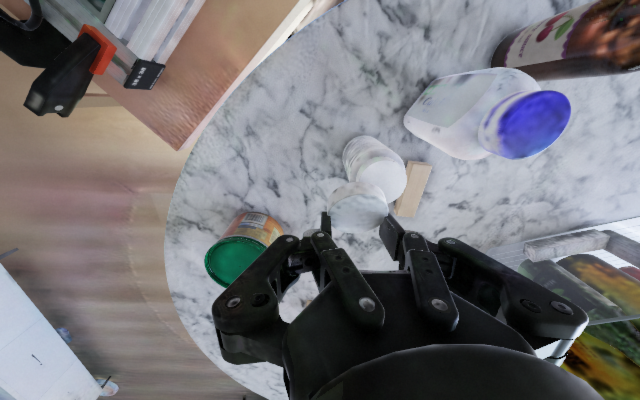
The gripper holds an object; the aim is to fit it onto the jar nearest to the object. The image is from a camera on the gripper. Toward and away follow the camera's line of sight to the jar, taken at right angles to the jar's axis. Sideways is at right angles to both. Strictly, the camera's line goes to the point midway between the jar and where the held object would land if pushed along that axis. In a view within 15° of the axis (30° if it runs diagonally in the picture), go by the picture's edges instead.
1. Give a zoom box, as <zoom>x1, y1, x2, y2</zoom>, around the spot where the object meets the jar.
<zoom>270, 110, 450, 290</zoom>
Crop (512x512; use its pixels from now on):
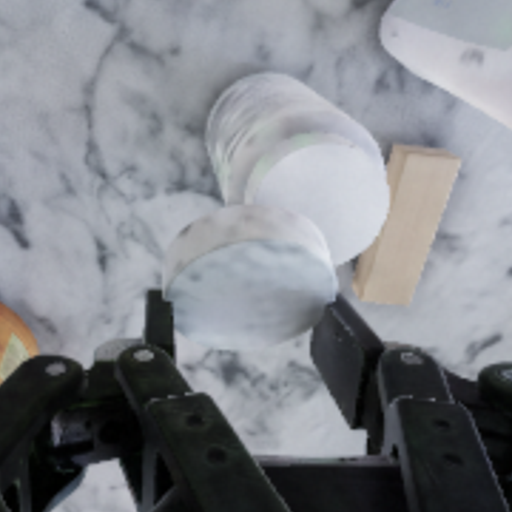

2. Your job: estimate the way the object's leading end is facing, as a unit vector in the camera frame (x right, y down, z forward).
[0.00, -0.70, 0.72]

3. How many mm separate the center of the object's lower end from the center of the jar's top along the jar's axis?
13.8 mm

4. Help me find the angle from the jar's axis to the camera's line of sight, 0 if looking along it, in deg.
27°

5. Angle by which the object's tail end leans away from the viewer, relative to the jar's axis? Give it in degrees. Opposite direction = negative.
+16

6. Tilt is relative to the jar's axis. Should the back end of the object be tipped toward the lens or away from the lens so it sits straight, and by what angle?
Toward the lens, 16°

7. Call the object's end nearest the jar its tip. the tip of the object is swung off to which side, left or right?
right

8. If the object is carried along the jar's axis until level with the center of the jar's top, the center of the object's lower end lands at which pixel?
[236, 245]

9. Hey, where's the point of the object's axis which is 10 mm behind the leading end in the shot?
[247, 291]

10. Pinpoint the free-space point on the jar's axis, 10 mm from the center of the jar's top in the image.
[329, 222]

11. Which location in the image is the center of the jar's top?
[319, 209]

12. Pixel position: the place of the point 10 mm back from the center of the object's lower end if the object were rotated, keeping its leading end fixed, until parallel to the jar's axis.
[248, 282]

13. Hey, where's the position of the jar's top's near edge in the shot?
[292, 151]

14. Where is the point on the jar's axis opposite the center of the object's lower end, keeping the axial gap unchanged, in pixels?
[333, 228]

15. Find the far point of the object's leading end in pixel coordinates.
[274, 311]

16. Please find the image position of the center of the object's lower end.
[243, 265]
